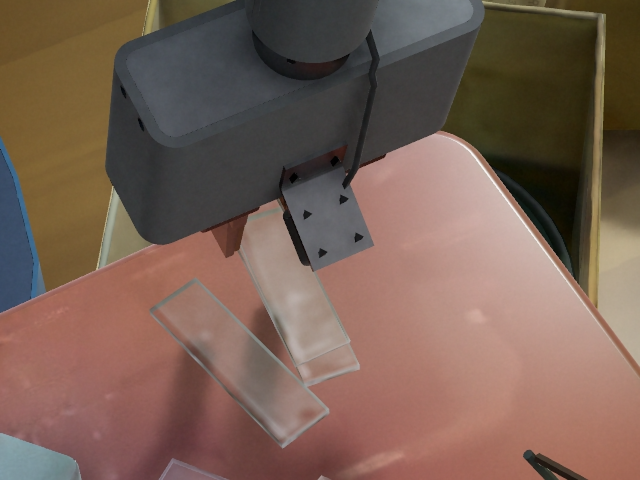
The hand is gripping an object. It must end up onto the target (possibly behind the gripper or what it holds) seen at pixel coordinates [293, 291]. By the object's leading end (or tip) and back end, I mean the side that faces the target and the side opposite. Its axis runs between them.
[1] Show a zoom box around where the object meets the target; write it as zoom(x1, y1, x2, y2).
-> zoom(140, 80, 510, 450)
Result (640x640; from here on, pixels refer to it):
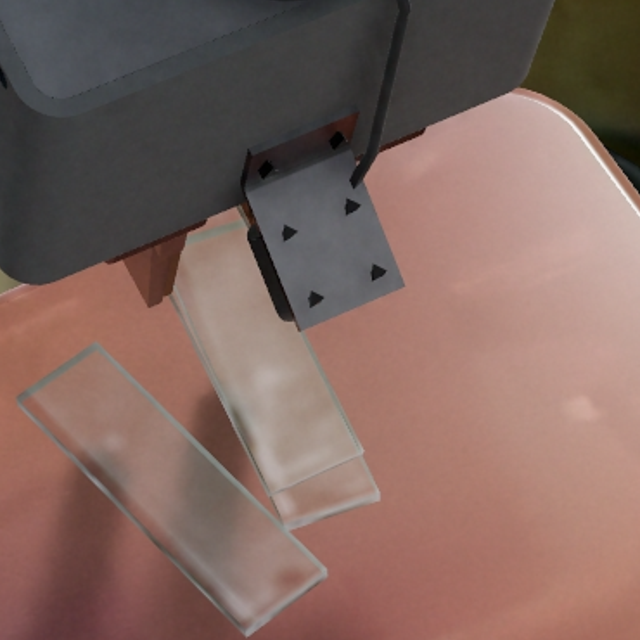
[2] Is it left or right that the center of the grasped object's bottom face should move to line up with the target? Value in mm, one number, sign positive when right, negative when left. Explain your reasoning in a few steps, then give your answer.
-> Leading end at x=232, y=310, target at x=265, y=366
Gap along the axis ≈ 20.2 mm
Pushed straight on, it lands at x=236, y=357
Its miss has a component of 29.0 px left
Scale that way ≈ 3.98 px/mm
Offset = 29.0 / 3.98 = 7.3 mm
=> 7.3
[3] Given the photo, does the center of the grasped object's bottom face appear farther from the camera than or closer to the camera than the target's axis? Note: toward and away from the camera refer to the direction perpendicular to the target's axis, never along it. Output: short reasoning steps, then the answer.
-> Leading end at x=232, y=310, target at x=265, y=366
Gap along the axis ≈ 20.2 mm
Pushed straight on, it lands at x=236, y=357
Its miss has a component of 10.6 px farther from the camera
Scale that way ≈ 3.25 px/mm
Offset = 10.6 / 3.25 = 3.3 mm
=> farther
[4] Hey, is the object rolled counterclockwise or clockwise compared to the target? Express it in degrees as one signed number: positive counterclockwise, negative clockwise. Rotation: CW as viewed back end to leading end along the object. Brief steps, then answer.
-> Across its leading end, its midline runs from x=151, y=148 to x=315, y=476
Matched to the target, that would run from x=171, y=140 to x=294, y=484
So it's rolled about 7° counterclockwise
=> 7
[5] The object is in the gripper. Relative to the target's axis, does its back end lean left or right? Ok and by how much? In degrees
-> right, 11°
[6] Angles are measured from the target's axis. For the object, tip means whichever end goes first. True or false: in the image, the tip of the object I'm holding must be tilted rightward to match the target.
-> True
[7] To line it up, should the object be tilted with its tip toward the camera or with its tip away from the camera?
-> Tilt it 19° with its tip toward the camera.
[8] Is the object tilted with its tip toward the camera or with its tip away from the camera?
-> It's tilted 19° with its tip away from the camera.
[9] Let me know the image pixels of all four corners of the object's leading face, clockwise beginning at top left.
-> x=104, y=167, x=197, y=129, x=361, y=456, x=268, y=497
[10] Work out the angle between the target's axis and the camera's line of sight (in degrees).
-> 35°
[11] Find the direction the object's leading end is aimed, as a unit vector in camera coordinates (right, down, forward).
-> [-0.18, 0.31, 0.93]
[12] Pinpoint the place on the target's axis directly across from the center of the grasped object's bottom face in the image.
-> x=262, y=319
